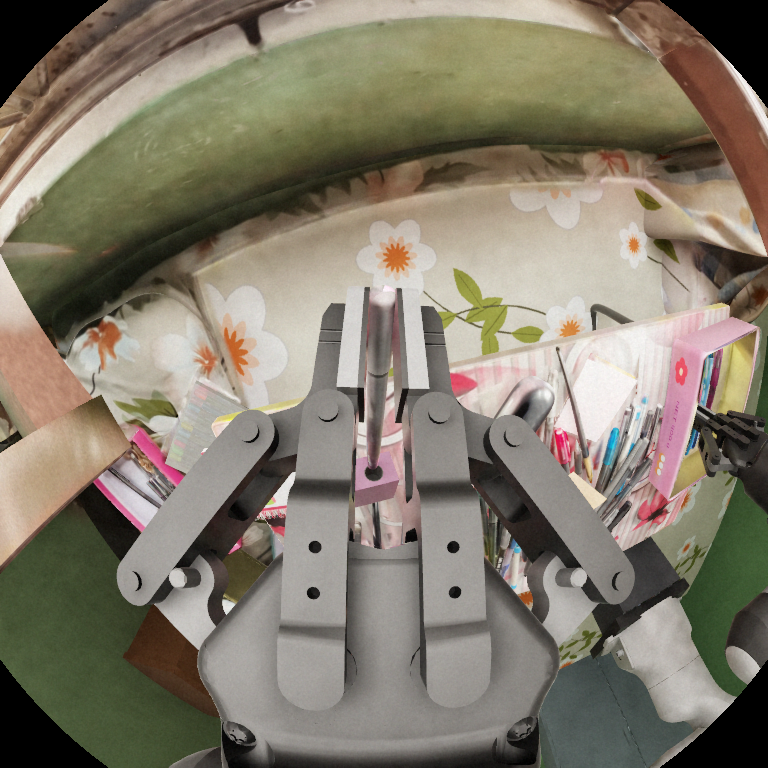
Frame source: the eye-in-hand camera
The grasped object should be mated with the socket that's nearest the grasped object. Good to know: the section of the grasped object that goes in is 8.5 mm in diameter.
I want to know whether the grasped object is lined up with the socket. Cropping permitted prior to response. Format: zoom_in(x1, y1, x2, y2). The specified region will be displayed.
zoom_in(310, 410, 410, 510)
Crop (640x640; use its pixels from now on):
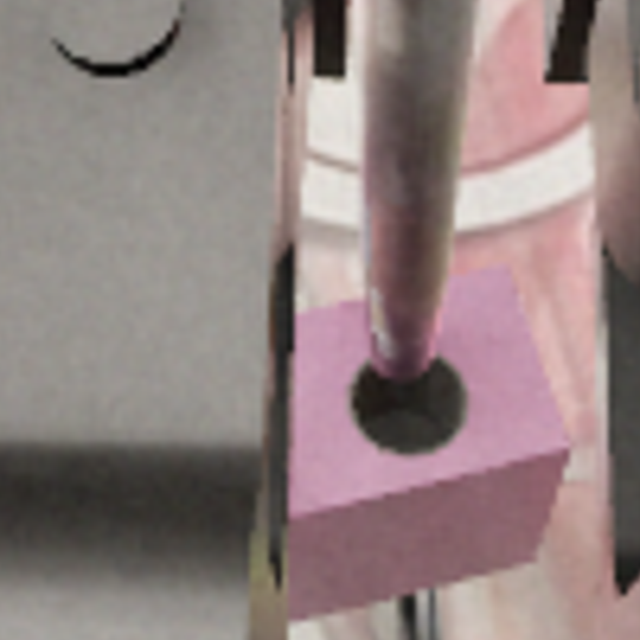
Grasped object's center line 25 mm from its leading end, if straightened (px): [412, 258]
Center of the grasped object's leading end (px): [400, 355]
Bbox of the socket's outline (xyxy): [352, 349, 464, 453]
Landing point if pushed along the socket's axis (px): [395, 393]
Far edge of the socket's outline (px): [415, 350]
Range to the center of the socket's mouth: 24.8 cm
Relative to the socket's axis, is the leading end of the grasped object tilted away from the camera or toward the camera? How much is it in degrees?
4.5° away
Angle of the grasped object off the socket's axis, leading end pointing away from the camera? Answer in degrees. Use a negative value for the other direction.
4.5
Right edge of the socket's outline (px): [464, 408]
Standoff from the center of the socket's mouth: 11 mm
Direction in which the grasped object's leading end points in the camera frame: [-0.05, 0.55, 0.83]
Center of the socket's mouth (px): [408, 401]
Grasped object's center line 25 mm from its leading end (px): [404, 275]
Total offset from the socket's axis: 2 mm
